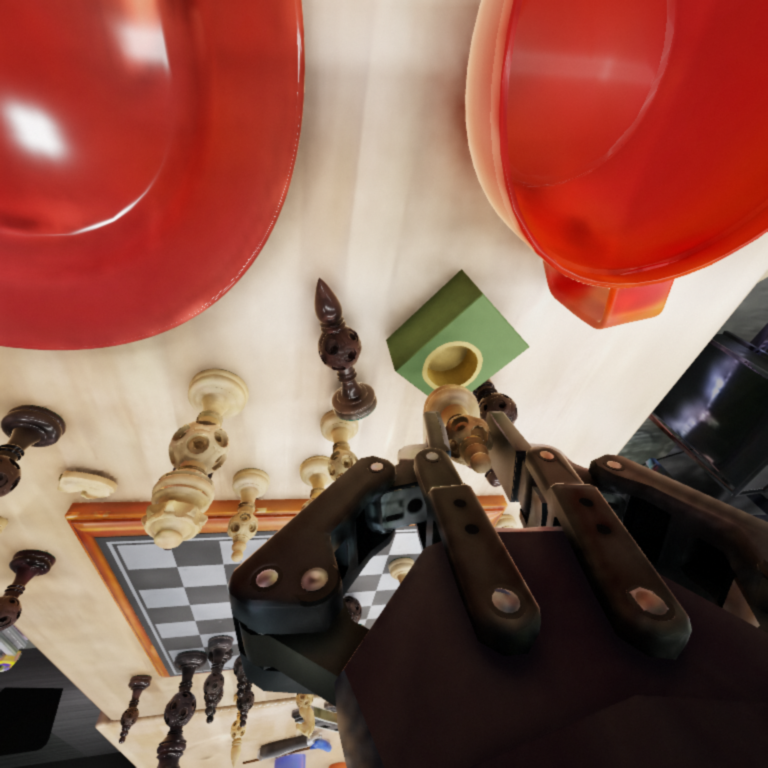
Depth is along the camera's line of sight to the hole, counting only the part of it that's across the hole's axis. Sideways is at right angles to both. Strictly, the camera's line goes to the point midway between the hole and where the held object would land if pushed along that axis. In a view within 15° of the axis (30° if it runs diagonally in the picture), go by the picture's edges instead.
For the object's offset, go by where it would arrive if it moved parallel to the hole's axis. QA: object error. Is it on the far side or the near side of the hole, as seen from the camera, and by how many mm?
Far side, 2.3 mm

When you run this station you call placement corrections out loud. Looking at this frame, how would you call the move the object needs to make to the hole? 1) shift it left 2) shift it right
2

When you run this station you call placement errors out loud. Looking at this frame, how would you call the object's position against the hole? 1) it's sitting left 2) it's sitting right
1

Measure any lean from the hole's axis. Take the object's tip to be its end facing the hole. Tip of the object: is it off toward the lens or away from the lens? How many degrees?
Away from the lens, 25°

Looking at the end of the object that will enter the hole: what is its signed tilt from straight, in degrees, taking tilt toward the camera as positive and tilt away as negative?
-25°
